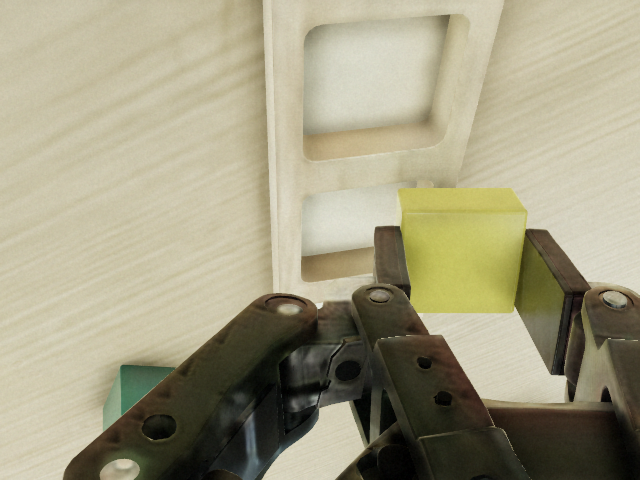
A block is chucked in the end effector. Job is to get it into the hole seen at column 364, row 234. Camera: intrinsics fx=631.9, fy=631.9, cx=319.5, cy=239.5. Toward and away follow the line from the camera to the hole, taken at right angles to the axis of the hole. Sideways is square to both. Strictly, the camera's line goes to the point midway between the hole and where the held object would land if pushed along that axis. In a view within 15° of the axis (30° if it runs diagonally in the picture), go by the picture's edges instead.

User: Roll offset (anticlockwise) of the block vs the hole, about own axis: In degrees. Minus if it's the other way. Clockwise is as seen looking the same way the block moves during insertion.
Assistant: 1
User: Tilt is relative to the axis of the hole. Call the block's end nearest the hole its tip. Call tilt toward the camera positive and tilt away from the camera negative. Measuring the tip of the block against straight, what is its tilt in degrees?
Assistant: -25°
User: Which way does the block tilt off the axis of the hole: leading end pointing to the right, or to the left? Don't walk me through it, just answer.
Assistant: right
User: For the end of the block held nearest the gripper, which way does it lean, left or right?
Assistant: left
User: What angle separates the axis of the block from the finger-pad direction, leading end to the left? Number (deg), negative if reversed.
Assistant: 0
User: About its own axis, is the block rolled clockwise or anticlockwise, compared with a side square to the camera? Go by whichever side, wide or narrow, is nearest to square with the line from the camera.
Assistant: clockwise
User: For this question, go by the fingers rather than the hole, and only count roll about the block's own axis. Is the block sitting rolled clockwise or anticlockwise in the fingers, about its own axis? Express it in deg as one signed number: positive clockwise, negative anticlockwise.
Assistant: -1
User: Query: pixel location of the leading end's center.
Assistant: (450, 237)
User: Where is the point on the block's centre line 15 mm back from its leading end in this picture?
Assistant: (459, 262)
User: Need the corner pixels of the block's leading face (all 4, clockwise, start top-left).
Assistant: (396, 186), (513, 186), (500, 284), (392, 284)
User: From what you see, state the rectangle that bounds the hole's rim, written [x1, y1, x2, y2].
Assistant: [300, 178, 436, 284]
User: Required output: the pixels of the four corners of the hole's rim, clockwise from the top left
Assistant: (302, 195), (436, 178), (416, 266), (300, 284)
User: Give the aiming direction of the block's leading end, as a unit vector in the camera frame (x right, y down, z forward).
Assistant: [0.03, -0.44, 0.90]
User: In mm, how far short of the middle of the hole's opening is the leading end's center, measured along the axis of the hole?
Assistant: 14.1 mm
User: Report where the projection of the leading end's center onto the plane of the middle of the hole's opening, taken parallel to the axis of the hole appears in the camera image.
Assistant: (433, 203)
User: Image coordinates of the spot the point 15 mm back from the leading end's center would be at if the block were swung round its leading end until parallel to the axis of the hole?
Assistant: (470, 277)
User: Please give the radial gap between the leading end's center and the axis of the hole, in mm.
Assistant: 22.7 mm
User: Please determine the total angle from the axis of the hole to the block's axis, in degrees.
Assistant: 26°
